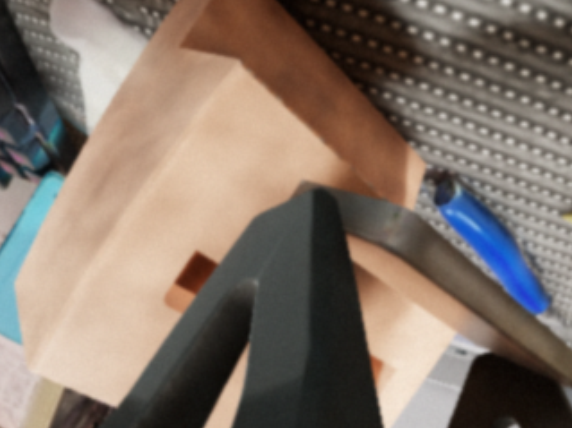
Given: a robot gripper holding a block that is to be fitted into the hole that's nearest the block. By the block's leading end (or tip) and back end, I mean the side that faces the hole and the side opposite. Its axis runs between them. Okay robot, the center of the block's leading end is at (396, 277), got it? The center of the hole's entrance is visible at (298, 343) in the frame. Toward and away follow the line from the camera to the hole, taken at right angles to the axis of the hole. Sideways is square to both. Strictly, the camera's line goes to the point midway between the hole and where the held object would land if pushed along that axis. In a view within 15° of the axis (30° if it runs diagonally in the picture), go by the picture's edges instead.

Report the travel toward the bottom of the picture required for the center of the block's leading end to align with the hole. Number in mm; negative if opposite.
21
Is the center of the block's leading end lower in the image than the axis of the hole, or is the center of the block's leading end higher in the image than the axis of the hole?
Higher
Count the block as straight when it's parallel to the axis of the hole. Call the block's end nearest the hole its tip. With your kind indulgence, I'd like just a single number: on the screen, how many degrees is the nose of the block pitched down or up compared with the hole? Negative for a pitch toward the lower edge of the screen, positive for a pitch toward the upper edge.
-5°
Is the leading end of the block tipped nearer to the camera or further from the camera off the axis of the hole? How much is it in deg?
7° further
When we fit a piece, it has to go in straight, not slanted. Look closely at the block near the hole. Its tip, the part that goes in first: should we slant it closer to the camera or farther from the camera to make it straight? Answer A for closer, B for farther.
A
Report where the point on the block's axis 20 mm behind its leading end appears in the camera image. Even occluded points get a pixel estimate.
(476, 309)
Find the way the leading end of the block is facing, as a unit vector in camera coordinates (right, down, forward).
[-0.63, -0.15, 0.76]
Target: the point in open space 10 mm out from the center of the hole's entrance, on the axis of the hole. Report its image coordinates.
(325, 369)
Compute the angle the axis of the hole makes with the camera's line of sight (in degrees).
43
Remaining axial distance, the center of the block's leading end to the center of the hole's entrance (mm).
14 mm
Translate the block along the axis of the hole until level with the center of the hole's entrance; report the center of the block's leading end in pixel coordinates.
(353, 250)
